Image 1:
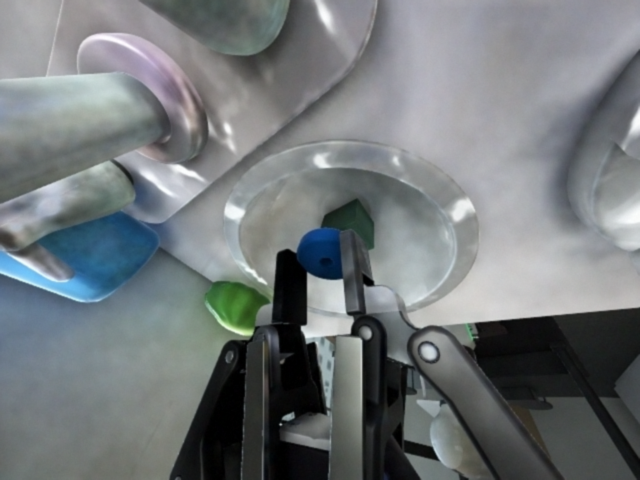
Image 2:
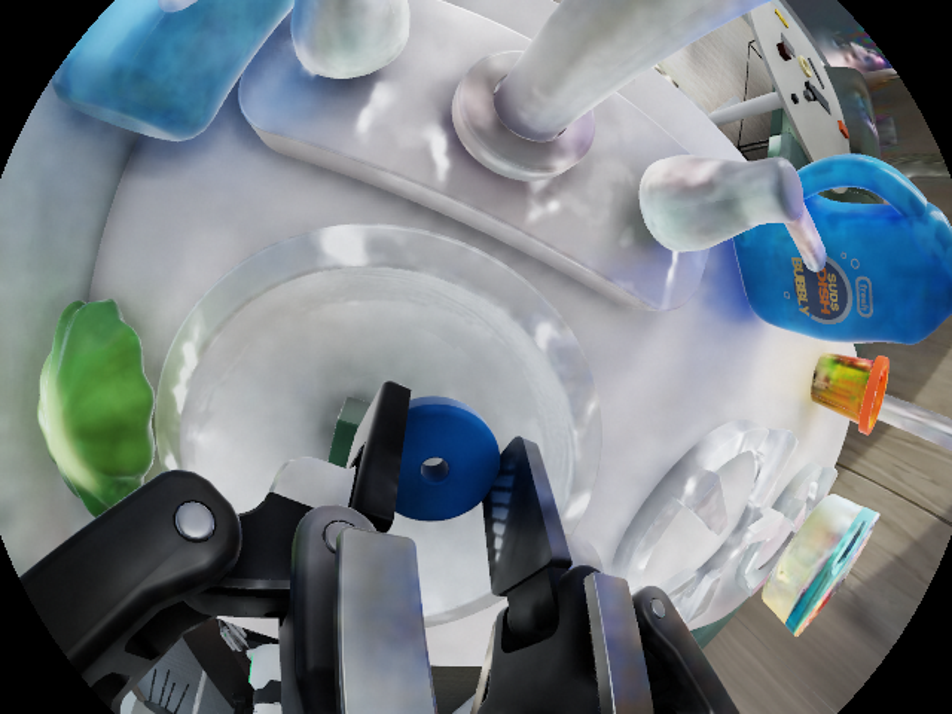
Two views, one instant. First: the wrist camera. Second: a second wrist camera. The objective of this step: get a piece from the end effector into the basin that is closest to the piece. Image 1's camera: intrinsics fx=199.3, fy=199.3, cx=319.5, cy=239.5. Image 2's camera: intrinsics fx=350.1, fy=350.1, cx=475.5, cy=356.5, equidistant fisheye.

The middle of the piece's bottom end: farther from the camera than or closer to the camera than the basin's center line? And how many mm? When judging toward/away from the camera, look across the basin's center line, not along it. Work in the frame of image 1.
closer, 25.5 mm
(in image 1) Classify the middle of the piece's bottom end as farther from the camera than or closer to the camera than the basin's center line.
closer
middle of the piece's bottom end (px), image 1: [329, 249]
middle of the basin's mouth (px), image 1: [338, 265]
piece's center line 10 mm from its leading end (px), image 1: [326, 262]
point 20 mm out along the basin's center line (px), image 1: [335, 290]
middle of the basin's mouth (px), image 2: [375, 494]
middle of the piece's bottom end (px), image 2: [431, 453]
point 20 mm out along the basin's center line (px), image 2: [374, 533]
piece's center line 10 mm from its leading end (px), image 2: [435, 471]
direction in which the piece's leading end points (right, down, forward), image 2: [-0.21, -0.20, 0.96]
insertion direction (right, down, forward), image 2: [-0.23, -0.21, 0.95]
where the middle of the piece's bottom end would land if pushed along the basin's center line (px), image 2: [427, 439]
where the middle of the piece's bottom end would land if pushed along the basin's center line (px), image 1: [331, 238]
